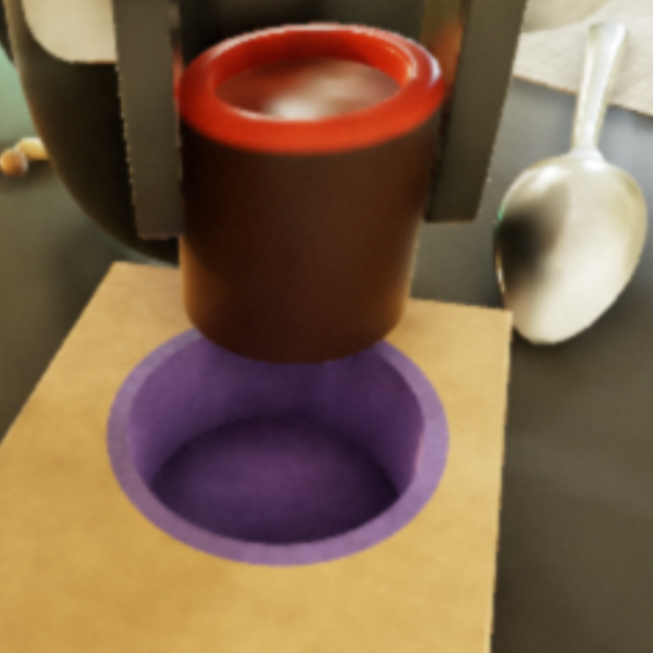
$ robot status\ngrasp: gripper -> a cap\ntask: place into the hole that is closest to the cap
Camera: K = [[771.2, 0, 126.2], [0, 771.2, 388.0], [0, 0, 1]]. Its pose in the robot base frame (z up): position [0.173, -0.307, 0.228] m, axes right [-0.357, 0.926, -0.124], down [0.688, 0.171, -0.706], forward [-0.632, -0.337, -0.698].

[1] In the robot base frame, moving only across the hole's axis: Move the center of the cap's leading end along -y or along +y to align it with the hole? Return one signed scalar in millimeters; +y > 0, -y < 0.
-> 3.8
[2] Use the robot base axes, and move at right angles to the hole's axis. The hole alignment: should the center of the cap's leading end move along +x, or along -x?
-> +x
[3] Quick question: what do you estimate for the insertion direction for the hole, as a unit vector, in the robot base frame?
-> [0.00, 0.00, -1.00]
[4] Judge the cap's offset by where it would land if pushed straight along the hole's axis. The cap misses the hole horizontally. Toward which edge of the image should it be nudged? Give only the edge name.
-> left
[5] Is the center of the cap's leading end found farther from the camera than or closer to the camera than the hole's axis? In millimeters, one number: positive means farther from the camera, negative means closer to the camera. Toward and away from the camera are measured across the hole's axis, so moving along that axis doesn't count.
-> 30.4
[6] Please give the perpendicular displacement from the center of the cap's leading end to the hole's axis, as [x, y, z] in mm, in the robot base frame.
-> [30.2, 3.8, 0.0]
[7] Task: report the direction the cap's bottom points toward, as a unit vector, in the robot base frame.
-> [0.01, -0.01, -1.00]
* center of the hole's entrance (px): x=272, y=419
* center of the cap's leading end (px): x=291, y=290
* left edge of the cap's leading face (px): x=180, y=289
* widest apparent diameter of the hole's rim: 298 px
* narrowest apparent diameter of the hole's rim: 220 px
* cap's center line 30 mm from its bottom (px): x=299, y=127
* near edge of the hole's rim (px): x=267, y=544
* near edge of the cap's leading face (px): x=290, y=366
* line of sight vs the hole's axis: 43°
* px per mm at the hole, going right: 6.9
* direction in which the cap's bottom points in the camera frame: [0.11, 0.71, 0.70]
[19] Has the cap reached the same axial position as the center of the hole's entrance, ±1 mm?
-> yes
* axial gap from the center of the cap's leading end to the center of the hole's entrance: 0.4 mm
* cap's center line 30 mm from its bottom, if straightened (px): x=296, y=128
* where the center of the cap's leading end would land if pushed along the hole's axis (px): x=291, y=292
